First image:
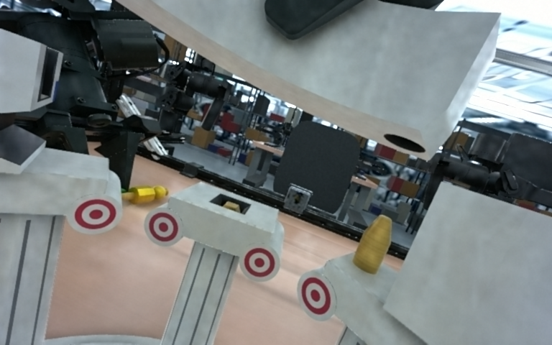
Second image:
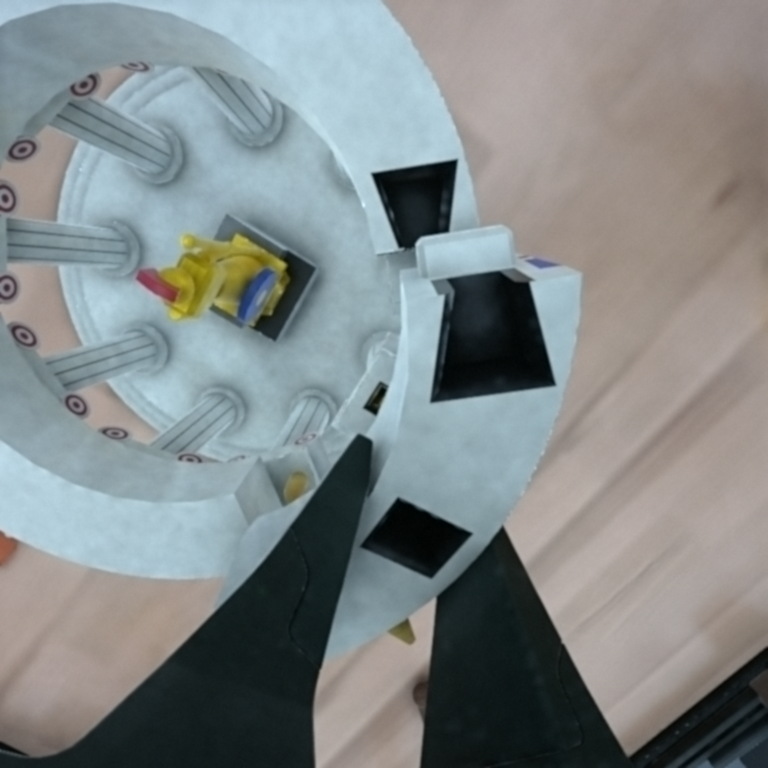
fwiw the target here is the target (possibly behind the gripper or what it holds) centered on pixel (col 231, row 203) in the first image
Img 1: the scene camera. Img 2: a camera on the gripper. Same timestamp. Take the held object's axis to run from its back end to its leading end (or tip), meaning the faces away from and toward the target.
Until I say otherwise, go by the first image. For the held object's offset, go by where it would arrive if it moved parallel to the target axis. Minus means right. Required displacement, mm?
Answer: -1.9 mm
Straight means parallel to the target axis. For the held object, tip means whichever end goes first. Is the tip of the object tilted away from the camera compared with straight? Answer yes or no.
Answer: no
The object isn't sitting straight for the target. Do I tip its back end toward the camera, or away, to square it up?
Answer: Toward
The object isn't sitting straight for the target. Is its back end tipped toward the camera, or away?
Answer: Away
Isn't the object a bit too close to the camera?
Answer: Yes
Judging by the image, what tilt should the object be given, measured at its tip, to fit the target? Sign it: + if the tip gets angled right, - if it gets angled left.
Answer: 9°
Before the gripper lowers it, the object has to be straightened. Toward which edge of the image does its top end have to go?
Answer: Left
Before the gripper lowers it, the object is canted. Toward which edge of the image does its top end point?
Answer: Right
